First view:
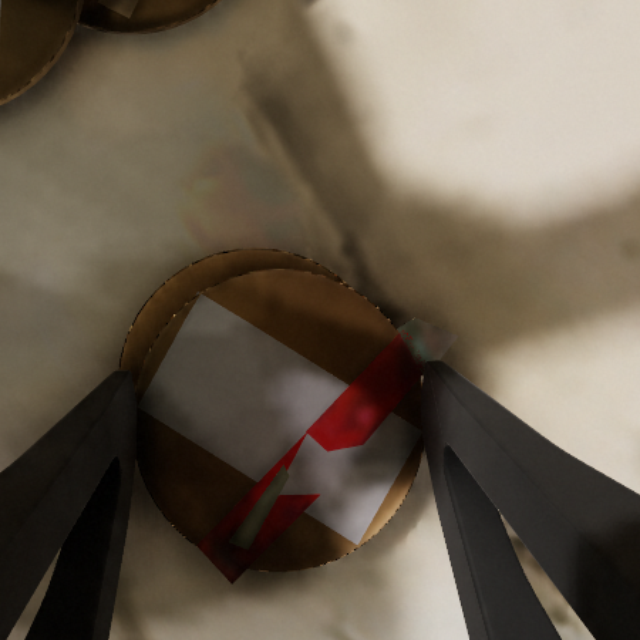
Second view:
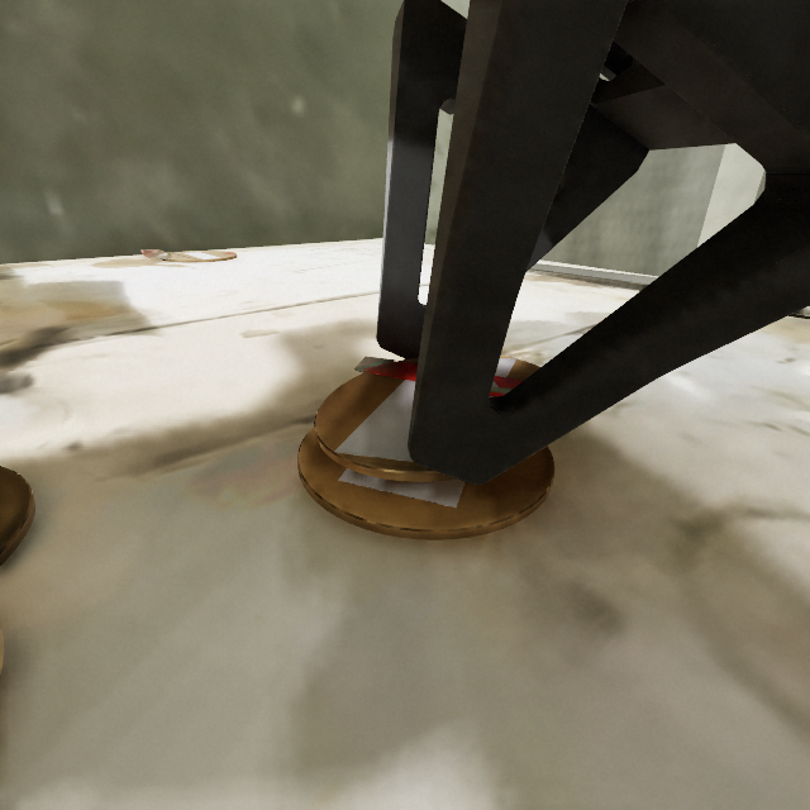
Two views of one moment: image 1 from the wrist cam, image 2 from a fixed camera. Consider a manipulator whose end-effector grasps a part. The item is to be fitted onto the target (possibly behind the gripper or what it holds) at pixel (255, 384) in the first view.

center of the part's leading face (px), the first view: [279, 414]
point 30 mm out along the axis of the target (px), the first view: [255, 446]
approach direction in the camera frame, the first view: [-0.04, -0.05, 1.00]
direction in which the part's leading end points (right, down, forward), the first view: [-0.03, 0.11, 0.99]
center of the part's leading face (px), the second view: [438, 406]
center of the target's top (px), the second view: [425, 445]
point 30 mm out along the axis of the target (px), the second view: [430, 312]
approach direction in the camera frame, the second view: [-0.02, 0.90, 0.43]
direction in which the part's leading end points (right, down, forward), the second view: [0.13, 0.88, 0.45]
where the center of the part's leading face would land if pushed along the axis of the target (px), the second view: [436, 434]
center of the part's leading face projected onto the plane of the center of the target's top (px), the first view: [278, 401]
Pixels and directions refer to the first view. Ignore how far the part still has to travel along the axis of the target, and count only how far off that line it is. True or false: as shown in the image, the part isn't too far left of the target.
True
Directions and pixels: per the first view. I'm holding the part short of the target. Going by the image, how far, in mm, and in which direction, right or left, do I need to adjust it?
4 mm, left
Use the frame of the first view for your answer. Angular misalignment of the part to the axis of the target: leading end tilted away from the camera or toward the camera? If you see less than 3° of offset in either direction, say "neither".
away
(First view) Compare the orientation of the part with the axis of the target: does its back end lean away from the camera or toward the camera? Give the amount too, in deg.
toward, 8.8°
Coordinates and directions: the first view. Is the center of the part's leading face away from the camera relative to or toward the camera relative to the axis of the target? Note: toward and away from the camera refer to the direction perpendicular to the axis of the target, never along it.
away
